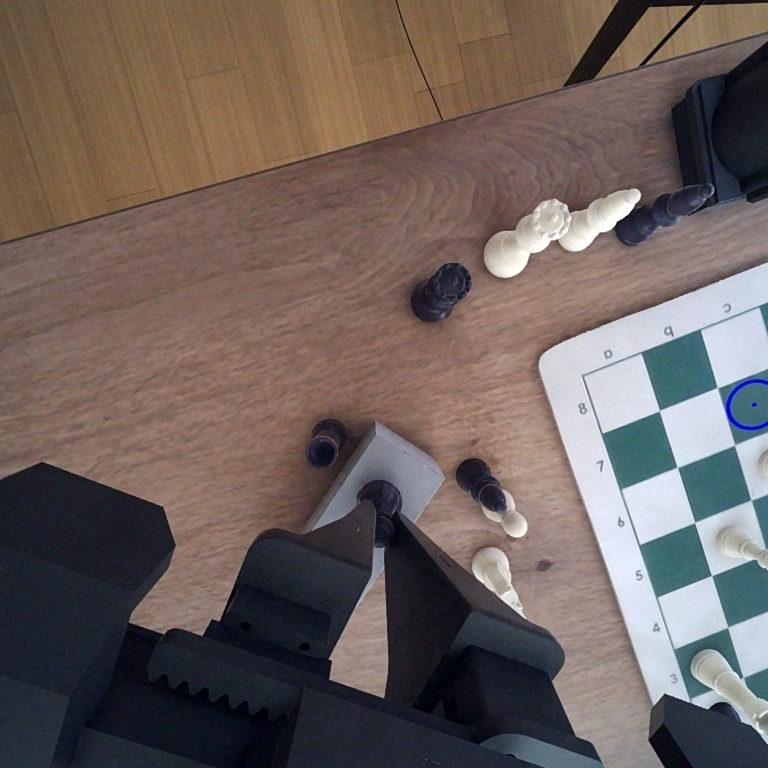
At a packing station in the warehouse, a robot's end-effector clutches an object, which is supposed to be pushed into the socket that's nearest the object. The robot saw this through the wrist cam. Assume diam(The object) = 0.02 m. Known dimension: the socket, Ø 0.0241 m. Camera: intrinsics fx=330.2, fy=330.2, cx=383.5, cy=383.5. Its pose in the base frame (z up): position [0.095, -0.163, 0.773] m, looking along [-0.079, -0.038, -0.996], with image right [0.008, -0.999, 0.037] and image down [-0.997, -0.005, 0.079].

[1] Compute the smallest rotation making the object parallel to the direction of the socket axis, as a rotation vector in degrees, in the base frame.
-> [1, 9, 0]

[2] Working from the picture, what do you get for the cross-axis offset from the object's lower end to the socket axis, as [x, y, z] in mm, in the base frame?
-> [-4.6, -0.1, 0.0]

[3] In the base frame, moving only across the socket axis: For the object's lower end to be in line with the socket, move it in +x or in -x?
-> -x

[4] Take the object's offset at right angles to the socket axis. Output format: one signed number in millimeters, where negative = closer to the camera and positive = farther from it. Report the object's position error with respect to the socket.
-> -4.6

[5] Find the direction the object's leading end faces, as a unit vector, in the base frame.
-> [0.16, -0.01, -0.99]

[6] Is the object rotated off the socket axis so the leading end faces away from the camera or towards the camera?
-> Towards

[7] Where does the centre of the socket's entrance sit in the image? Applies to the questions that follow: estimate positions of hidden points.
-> (378, 503)

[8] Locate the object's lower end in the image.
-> (379, 497)

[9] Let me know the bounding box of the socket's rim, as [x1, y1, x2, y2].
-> [355, 480, 402, 525]

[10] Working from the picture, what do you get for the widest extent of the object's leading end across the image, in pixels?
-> 40 px

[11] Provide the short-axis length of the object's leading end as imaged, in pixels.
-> 35 px

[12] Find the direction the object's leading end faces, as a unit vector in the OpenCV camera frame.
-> [-0.02, -0.24, 0.97]

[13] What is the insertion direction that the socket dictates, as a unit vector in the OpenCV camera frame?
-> [-0.04, -0.08, 1.00]

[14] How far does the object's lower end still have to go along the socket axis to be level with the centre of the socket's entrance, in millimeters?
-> 3.6 mm

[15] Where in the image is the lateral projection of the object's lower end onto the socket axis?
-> (379, 506)

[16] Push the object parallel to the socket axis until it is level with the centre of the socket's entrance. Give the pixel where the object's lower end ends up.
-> (378, 494)
